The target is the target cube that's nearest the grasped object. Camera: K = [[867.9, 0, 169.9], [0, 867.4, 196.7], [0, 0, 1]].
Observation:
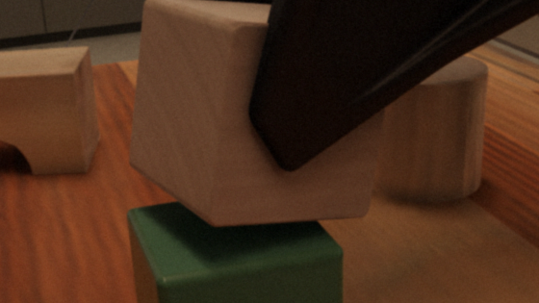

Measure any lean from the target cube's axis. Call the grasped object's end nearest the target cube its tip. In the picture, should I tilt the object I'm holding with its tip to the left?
No

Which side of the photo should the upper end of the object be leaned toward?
The left.

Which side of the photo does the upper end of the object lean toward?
The right.

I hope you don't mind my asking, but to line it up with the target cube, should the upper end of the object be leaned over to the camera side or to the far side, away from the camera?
Camera side

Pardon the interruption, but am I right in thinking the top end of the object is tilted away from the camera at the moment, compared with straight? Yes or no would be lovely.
Yes

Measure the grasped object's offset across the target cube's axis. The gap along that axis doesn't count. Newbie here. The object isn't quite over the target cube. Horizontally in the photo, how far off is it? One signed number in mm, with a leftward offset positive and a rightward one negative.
-2.8 mm

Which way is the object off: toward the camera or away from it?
Away from the camera, 4.3 mm.
